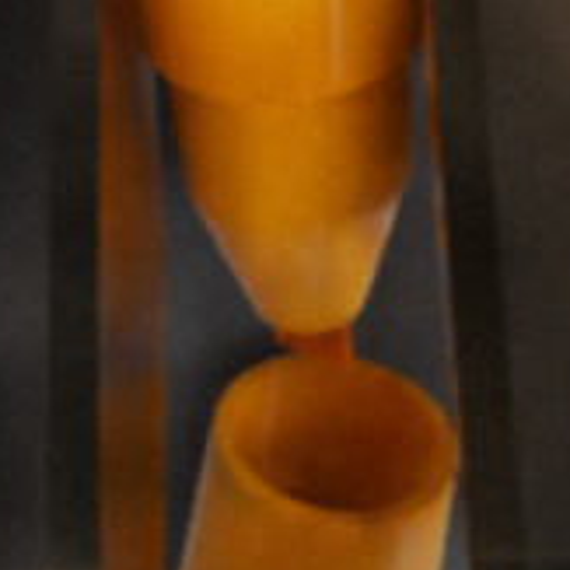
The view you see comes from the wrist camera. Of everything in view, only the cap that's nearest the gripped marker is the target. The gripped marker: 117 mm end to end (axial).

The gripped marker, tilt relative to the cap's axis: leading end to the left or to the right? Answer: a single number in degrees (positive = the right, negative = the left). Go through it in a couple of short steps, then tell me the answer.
Leading end at [324, 359]
20 mm back along its center line: [300, 105]
If it were straight, that would be at [370, 102]
The difference has a component of 67.7 px to the left
At about 17.09 px/mm, that's 67.7 / 17.09 = 4.0 mm
Its rear end leans asin(4.0 / 20) = 12° that way, so its leading end points to the right
Answer: 12
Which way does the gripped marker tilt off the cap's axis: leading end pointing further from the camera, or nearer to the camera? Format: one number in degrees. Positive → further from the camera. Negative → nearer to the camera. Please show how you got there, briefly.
If it were straight, the gripped marker would be seen about 49° from end-on
It's seen about 47° from end-on
Its rear end leans 49 - 47 = 2° nearer to the camera, so its leading end points further from the camera
Answer: 2
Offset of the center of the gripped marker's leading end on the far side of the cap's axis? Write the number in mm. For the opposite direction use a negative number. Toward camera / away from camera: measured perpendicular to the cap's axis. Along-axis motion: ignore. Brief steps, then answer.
Leading end at [324, 359], cap at [335, 434]
Gap along the axis ≈ 5.8 mm
Pushed straight in, it lands at [312, 426]
Its miss has a component of 3.4 px further from the camera
Scale that way ≈ 10.65 px/mm
Offset = 3.4 / 10.65 = 0.3 mm
Answer: 0.3
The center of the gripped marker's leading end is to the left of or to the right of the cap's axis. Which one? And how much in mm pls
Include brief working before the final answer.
Leading end at [324, 359], cap at [335, 434]
Gap along the axis ≈ 5.8 mm
Pushed straight in, it lands at [312, 426]
Its miss has a component of 24.7 px to the left
Scale that way ≈ 15.48 px/mm
Offset = 24.7 / 15.48 = 1.6 mm
Answer: left, 1.6 mm
